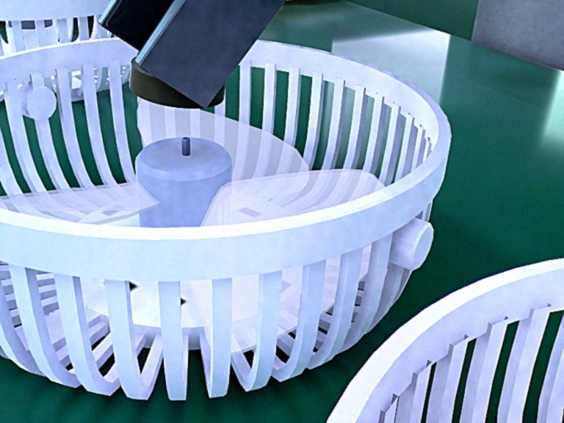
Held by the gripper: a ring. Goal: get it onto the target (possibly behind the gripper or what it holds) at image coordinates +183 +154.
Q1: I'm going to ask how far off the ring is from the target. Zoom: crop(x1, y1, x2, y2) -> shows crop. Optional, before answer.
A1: crop(100, 50, 260, 210)
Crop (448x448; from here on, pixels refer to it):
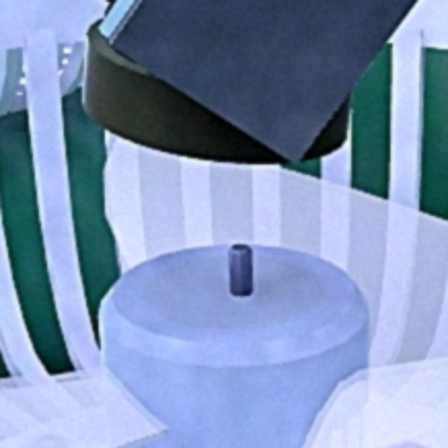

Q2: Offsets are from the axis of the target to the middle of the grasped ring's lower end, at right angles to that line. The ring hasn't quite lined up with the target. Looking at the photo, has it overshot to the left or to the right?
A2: It has overshot to the left.

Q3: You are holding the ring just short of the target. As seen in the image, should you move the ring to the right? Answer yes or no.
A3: Yes

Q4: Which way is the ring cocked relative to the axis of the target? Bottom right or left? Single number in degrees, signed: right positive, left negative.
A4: -7

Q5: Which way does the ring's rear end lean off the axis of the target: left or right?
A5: right

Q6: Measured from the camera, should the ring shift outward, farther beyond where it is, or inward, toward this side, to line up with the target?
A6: Inward

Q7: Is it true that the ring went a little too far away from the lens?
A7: Yes

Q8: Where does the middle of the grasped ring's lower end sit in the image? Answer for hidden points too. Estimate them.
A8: [217, 116]

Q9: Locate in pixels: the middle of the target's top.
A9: [234, 291]

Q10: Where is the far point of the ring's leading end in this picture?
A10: [216, 75]

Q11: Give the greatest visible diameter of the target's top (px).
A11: 258 px

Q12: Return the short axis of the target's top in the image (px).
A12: 105 px

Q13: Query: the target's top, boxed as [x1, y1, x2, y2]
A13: [105, 242, 362, 347]

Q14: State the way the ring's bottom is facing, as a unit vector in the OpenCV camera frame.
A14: [-0.17, 0.87, 0.47]

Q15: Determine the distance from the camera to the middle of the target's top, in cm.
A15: 20.4 cm

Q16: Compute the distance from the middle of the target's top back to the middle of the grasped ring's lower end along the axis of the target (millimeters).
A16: 19.9 mm

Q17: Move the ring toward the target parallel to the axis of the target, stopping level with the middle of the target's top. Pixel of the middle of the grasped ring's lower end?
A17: [223, 284]

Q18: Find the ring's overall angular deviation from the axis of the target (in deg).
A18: 7°
